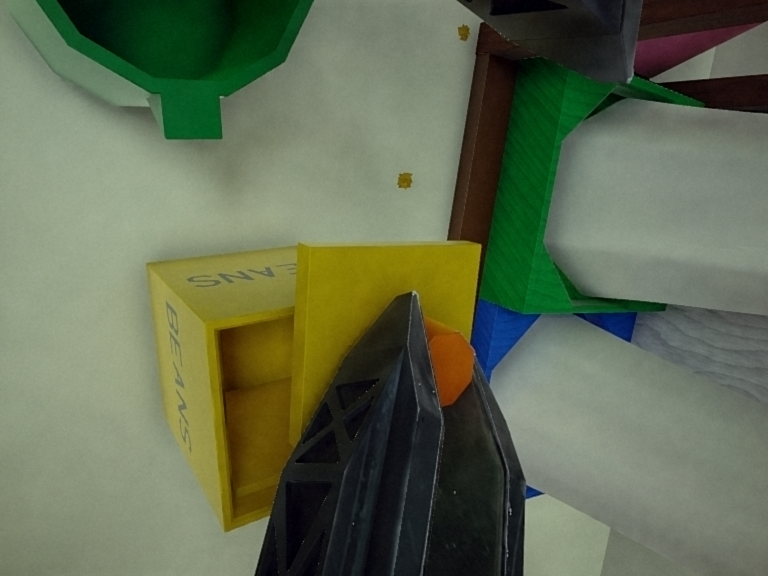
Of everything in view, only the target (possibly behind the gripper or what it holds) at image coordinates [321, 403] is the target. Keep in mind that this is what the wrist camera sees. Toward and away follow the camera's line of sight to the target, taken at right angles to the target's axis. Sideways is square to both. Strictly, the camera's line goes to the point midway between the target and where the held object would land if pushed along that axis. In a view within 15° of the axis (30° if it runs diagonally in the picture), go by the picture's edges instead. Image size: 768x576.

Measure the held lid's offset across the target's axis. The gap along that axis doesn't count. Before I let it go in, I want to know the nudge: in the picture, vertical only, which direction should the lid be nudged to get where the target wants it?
Down

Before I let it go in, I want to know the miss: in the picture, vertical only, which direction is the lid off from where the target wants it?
Up

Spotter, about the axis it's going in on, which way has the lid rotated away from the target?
Clockwise

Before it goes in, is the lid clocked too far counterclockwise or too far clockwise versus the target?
clockwise
